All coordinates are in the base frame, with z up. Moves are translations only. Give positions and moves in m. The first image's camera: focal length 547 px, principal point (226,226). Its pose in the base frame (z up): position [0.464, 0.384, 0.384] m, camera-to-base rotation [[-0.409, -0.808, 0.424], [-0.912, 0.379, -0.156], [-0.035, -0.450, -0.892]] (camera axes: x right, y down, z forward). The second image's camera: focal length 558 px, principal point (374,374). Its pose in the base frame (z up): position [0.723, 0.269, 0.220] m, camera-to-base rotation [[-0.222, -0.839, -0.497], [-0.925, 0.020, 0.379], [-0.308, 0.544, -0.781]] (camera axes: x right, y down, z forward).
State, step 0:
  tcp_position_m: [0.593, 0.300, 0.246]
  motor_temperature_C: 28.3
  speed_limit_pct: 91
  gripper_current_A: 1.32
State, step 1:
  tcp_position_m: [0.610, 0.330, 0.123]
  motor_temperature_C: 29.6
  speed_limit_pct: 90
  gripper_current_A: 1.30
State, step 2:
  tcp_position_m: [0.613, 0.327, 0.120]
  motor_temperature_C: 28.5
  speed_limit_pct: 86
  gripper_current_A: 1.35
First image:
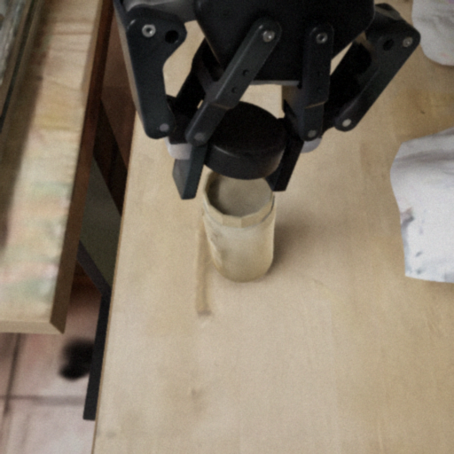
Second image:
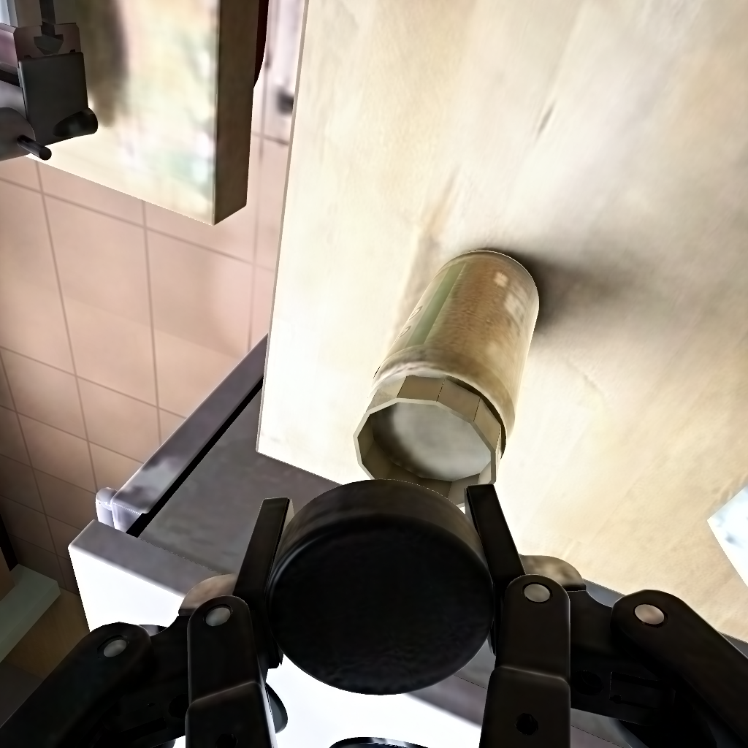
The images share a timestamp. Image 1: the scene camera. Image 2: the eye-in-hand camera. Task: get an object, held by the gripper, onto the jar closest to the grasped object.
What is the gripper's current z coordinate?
0.120
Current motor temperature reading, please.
28.5 C
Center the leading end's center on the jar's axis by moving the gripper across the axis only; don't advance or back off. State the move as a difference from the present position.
[-0.001, 0.000, 0.000]
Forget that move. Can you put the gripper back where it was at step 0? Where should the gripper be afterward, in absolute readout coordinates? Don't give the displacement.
[0.593, 0.300, 0.246]
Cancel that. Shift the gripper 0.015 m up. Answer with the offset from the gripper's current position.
[0.000, 0.000, 0.015]
